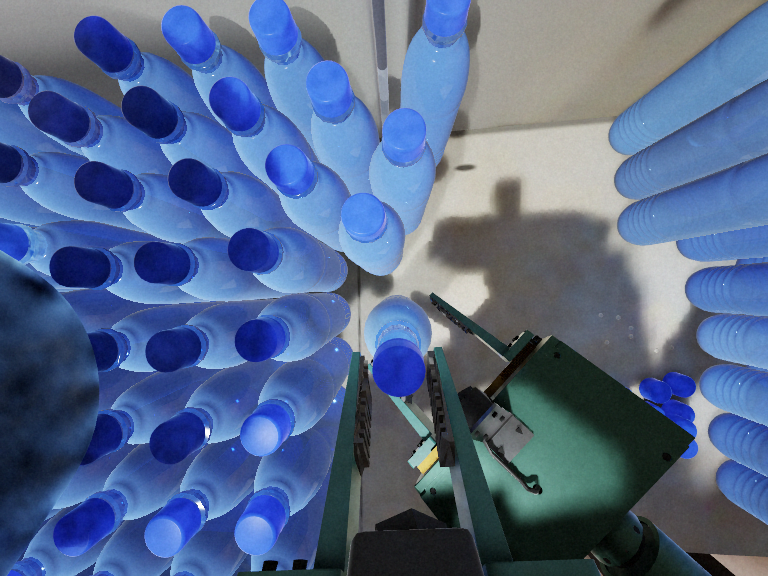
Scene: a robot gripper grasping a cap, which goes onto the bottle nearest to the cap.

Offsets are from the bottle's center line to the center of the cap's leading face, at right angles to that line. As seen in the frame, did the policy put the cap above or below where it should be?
Below
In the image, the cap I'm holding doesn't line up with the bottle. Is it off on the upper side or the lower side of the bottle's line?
lower
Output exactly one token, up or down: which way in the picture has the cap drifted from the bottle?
down
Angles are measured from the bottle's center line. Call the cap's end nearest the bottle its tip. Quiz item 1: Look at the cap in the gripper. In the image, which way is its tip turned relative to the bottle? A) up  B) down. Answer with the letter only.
A
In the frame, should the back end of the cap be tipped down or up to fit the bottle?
up
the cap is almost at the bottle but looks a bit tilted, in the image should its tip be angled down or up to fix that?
its tip should be angled down.
